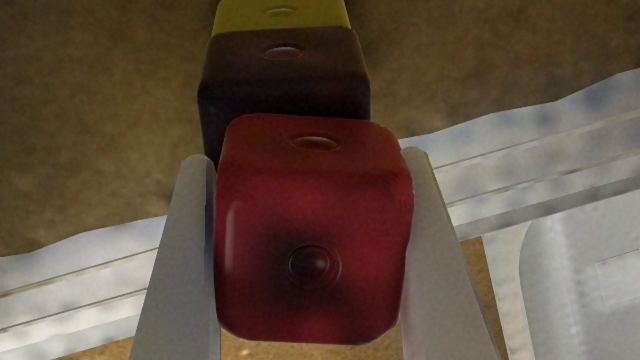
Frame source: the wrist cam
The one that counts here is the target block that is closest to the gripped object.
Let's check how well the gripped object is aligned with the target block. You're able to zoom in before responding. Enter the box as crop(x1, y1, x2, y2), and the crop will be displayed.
crop(130, 0, 490, 360)
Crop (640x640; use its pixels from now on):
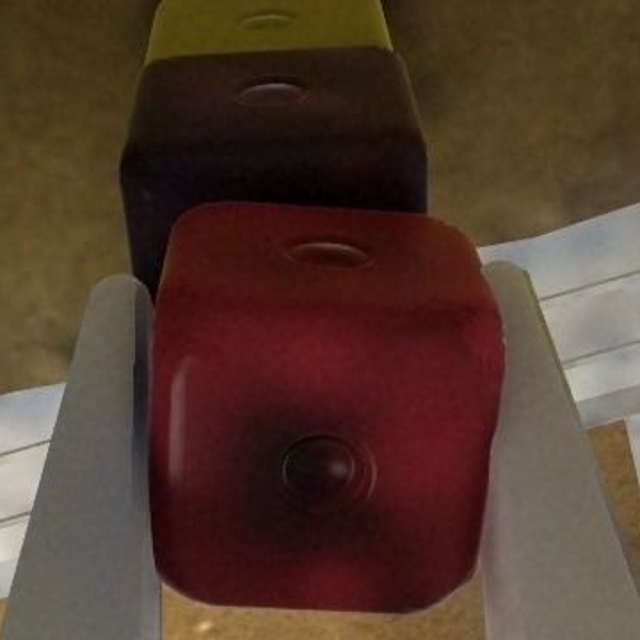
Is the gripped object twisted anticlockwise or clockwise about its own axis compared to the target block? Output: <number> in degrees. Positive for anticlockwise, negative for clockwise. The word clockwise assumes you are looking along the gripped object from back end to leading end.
-8
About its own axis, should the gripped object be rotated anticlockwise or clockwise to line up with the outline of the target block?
anticlockwise
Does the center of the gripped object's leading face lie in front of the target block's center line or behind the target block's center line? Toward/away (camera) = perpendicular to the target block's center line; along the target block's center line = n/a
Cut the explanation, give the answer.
behind
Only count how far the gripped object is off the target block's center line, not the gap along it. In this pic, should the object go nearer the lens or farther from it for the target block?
Nearer
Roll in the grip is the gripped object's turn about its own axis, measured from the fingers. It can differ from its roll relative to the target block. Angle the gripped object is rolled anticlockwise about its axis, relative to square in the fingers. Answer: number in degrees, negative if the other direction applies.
-6
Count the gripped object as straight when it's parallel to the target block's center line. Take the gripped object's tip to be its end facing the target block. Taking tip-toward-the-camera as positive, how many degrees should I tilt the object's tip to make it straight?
7 degrees
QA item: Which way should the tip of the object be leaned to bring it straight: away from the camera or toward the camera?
The tip should be leaned 7° toward the camera.
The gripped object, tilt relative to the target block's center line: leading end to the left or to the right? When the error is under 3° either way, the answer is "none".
none
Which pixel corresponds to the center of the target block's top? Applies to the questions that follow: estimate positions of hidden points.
x=280, y=288
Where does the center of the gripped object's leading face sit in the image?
x=312, y=334
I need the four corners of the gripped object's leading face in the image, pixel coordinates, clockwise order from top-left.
x=179, y=193, x=466, y=212, x=434, y=463, x=168, y=449
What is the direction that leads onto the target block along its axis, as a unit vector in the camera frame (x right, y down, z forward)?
[-0.04, -0.51, 0.86]
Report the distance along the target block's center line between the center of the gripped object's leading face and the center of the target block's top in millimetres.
4 mm
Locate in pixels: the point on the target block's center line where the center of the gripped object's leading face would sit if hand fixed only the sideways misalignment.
x=280, y=307
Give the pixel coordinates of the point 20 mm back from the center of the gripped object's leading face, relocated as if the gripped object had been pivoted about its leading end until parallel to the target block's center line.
x=316, y=434
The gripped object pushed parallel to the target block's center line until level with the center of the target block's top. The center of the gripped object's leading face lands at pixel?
x=312, y=316
